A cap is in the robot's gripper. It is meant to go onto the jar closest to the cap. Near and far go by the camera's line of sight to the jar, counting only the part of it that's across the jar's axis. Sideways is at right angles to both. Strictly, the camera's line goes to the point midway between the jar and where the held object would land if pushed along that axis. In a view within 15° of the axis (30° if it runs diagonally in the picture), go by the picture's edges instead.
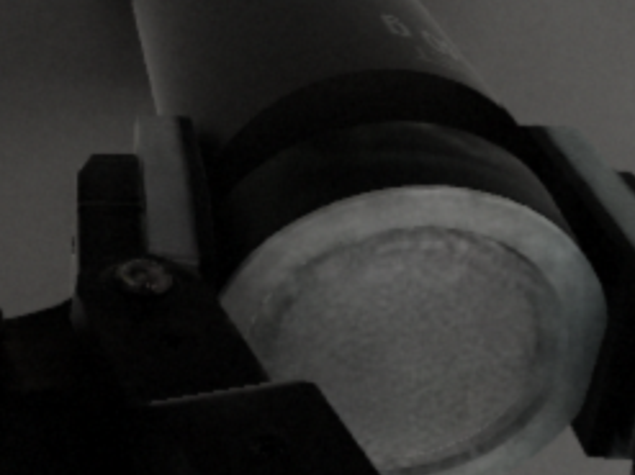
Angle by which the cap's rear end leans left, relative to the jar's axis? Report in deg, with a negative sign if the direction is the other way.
+3
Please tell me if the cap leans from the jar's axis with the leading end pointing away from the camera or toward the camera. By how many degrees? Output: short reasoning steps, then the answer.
Leading end at (374,284)
10 mm back along its center line: (395,342)
If it were straight, that would be at (397,335)
The difference has a component of 6.5 px away from the camera
At about 8.19 px/mm, that's 6.5 / 8.19 = 0.8 mm
Its rear end leans asin(0.8 / 10) = 5° that way, so its leading end points toward the camera
Final answer: 5° toward
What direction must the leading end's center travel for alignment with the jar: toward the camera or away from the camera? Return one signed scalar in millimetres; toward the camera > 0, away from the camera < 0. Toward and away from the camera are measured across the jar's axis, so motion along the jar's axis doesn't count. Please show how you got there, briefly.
Leading end at (374,284), jar at (368,233)
Gap along the axis ≈ 8.8 mm
Pushed straight on, it lands at (355,244)
Its miss has a component of 5.1 px away from the camera
Scale that way ≈ 7.57 px/mm
Offset = 5.1 / 7.57 = 0.7 mm
Final answer: +0.7
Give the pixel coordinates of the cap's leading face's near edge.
(305,140)
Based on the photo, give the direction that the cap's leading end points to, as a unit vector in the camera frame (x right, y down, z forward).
[0.02, -0.50, 0.86]
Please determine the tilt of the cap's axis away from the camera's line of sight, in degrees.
39
